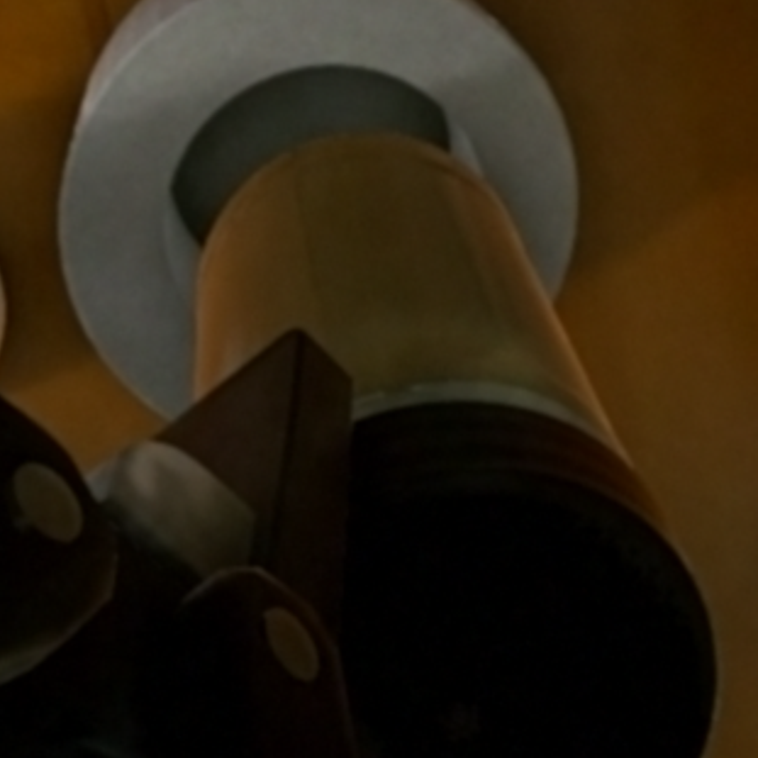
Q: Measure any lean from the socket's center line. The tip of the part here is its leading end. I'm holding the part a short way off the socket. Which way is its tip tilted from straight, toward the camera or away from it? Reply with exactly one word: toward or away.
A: toward

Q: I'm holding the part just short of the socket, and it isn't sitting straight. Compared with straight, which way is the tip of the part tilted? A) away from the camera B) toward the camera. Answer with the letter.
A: B

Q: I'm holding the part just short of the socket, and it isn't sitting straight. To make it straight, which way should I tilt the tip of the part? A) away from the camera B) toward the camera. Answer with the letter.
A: A

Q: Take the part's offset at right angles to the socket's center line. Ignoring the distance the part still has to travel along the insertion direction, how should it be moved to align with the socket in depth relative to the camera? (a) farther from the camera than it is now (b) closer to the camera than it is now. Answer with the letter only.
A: b

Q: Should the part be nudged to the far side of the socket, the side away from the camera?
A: No

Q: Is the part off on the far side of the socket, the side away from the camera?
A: Yes

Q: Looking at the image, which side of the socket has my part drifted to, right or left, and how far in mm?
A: Right, 2 mm

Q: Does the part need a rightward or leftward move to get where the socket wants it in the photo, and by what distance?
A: Leftward, 2 mm

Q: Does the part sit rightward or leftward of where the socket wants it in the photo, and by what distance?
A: Rightward, 2 mm

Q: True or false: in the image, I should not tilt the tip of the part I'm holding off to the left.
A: False

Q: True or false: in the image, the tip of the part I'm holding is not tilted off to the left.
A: True
